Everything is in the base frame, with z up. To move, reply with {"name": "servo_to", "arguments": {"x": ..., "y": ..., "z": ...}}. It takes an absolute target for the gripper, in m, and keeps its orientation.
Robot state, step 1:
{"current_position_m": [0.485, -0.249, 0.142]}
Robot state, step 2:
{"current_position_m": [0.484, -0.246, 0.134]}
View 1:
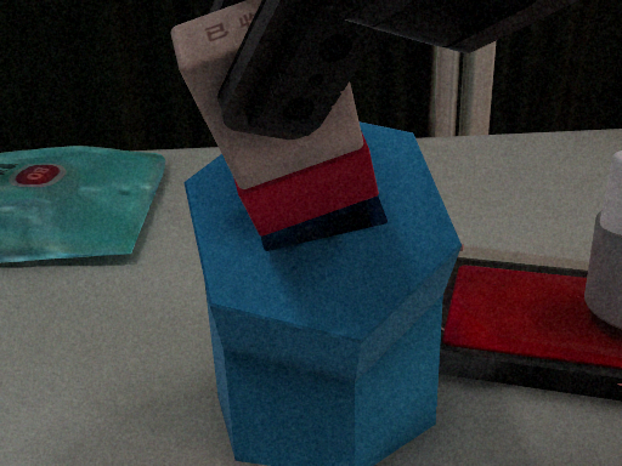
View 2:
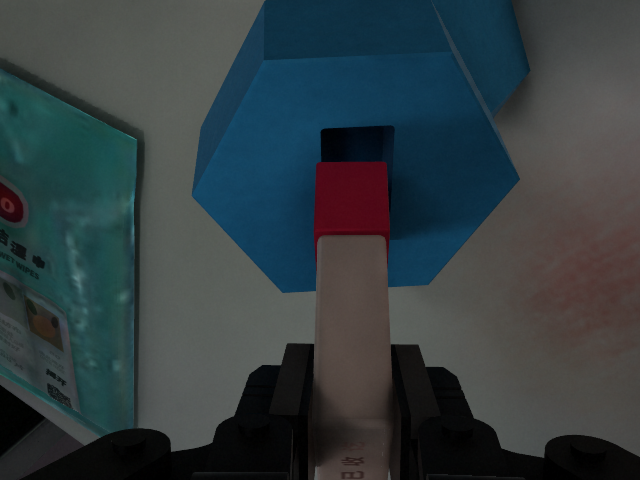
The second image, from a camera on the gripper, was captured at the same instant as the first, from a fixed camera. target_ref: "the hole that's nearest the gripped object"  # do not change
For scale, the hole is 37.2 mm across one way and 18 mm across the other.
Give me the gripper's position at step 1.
[0.485, -0.249, 0.142]
